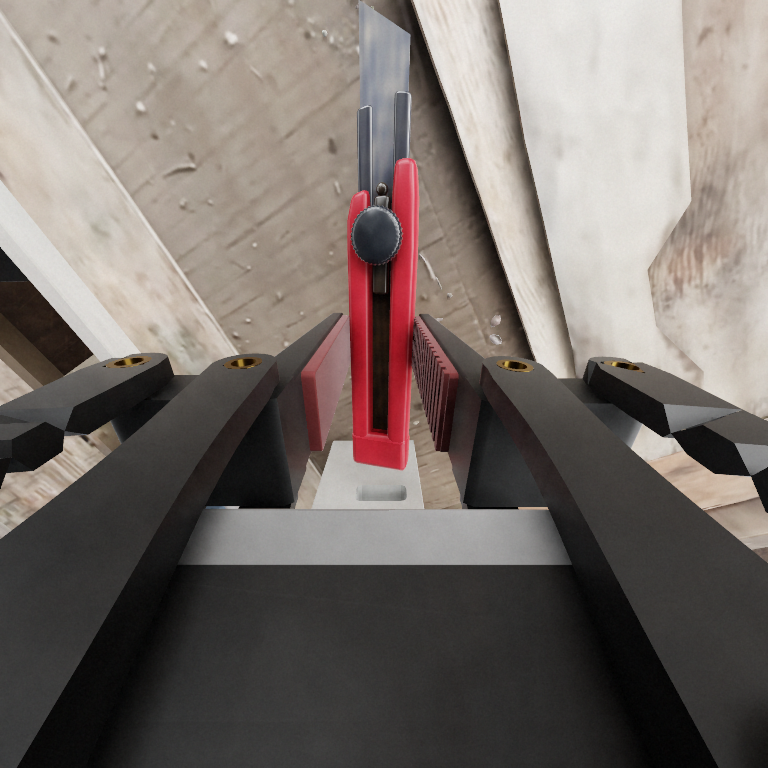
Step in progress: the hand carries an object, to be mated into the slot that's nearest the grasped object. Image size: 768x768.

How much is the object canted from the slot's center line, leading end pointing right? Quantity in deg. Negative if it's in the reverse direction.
-2
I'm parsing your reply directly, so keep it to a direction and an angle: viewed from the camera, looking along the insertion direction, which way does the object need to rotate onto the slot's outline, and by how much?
counterclockwise 15°
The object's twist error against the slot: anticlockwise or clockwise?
The twist error is clockwise.
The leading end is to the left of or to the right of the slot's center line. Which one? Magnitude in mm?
0.2 mm right
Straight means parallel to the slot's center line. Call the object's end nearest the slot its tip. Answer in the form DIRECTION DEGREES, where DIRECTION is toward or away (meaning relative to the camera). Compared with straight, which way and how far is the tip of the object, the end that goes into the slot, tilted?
toward 2
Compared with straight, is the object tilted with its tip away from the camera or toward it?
It's tilted with its tip toward the camera.
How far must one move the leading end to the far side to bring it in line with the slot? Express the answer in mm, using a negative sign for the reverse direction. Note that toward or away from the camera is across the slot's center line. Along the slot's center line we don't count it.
4.8
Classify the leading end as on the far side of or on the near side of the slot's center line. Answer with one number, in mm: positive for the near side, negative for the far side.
4.8
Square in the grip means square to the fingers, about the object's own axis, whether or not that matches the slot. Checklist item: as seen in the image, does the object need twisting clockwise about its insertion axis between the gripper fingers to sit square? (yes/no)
No
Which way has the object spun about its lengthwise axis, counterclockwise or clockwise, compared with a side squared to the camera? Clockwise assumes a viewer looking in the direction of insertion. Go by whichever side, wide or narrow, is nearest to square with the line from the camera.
clockwise
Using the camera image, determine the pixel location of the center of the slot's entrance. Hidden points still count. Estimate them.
[381, 492]
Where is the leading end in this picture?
[380, 462]
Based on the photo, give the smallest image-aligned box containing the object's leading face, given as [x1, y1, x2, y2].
[352, 452, 408, 473]
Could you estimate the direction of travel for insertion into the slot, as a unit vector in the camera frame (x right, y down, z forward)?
[0.02, 0.93, 0.37]
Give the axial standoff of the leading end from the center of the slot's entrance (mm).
25.6
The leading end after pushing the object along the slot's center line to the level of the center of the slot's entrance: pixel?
[381, 498]
